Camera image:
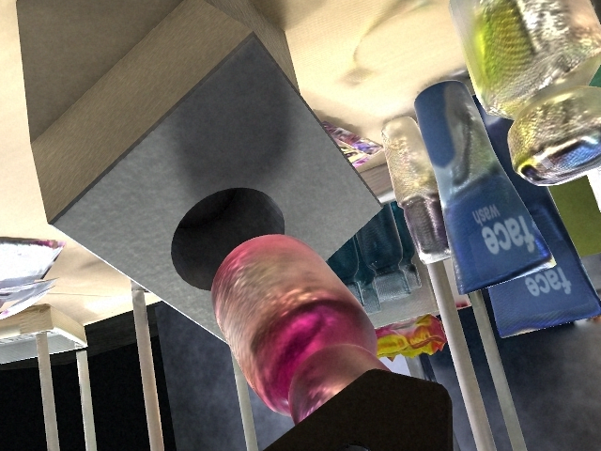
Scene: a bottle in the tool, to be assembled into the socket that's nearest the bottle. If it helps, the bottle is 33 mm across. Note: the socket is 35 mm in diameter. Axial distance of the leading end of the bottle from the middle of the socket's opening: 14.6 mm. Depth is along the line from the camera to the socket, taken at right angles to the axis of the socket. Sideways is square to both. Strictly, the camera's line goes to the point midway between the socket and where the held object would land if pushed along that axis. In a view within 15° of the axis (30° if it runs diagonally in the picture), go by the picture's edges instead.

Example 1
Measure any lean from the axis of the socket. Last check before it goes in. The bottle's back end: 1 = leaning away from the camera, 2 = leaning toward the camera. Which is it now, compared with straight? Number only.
2

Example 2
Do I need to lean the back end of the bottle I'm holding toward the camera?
No.

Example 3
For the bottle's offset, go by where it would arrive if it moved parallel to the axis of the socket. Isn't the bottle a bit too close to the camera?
No

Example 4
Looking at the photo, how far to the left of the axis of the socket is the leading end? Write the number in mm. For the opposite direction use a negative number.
-1

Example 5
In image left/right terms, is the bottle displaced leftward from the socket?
No
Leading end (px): (265, 284)
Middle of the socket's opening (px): (230, 241)
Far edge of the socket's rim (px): (255, 277)
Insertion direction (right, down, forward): [-0.44, -0.49, 0.75]
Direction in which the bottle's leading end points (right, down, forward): [-0.33, -0.32, 0.89]
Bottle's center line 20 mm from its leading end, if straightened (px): (297, 328)
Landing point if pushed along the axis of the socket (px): (246, 256)
